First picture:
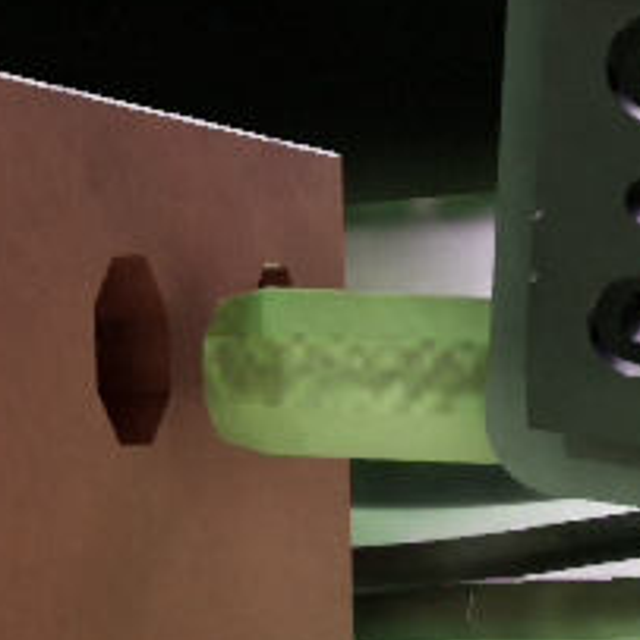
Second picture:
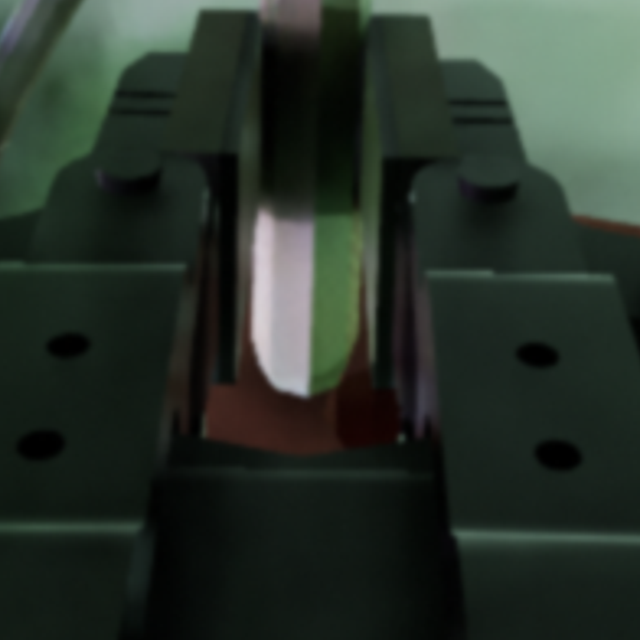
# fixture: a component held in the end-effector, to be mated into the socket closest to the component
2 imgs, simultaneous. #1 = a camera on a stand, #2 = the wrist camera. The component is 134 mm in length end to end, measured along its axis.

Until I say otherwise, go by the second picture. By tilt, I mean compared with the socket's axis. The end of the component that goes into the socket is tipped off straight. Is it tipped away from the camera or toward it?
toward
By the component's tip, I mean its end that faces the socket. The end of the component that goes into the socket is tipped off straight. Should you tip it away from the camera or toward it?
away
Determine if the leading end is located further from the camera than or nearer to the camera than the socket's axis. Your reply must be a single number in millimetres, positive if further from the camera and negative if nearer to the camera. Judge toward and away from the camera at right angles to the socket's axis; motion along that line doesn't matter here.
+4
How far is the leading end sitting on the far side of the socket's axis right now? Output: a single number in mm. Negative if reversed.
+4
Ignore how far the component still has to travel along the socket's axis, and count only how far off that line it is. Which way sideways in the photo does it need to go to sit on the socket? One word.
right
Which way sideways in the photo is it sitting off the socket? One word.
left
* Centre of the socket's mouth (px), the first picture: (134, 349)
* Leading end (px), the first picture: (228, 369)
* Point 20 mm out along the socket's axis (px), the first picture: (422, 347)
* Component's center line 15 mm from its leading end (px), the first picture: (430, 377)
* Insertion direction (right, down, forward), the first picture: [-1.00, 0.00, 0.08]
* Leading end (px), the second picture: (304, 363)
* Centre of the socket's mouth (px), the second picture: (381, 410)
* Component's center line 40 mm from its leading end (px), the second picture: (310, 54)
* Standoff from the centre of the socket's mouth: 3 mm
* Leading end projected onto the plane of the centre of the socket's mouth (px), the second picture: (304, 384)
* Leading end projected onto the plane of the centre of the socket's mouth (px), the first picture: (187, 369)
